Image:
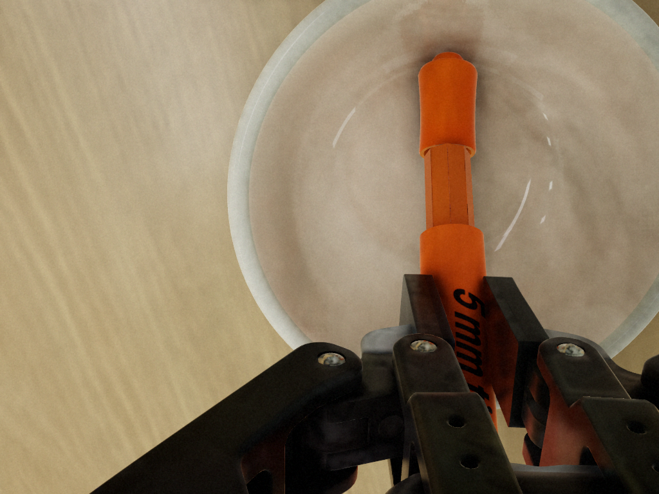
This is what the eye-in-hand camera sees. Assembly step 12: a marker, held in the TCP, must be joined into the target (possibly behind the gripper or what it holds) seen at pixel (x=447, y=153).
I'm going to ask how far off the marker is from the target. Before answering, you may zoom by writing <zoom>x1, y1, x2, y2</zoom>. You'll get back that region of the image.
<zoom>300, 90, 510, 300</zoom>
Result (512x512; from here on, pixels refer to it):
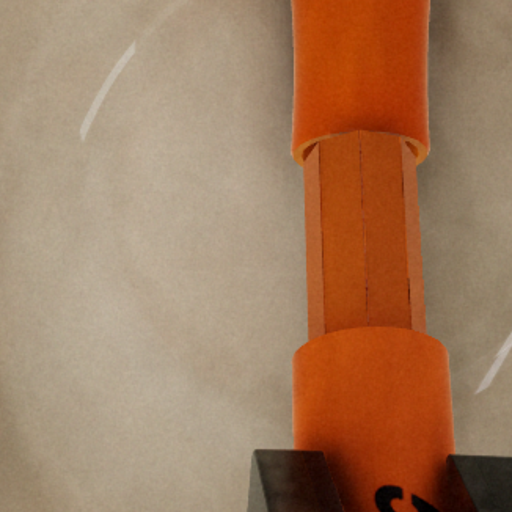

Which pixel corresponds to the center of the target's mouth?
[359, 155]

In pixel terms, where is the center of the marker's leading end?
[359, 160]

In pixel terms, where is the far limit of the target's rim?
[359, 174]

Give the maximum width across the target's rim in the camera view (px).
116

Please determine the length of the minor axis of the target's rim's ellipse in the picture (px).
40

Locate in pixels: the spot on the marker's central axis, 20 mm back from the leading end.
[365, 306]

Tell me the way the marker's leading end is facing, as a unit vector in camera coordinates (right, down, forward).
[0.04, -0.91, 0.41]

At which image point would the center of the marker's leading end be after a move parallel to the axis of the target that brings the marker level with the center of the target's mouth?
[359, 126]

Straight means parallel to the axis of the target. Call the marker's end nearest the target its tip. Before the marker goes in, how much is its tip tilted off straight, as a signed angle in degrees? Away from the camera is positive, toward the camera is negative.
+12°

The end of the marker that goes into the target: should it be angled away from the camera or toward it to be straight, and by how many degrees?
Toward the camera, 12°

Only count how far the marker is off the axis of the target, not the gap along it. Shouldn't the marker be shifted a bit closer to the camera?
No

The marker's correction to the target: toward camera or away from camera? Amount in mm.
Away from camera, 10.0 mm.

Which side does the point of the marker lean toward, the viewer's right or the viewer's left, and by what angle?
The viewer's left, 2°

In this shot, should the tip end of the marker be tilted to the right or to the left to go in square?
It should be tilted to the right.

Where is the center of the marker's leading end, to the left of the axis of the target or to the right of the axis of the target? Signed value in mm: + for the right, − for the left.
-0.1

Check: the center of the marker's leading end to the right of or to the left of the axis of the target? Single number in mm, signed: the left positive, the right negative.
0.1
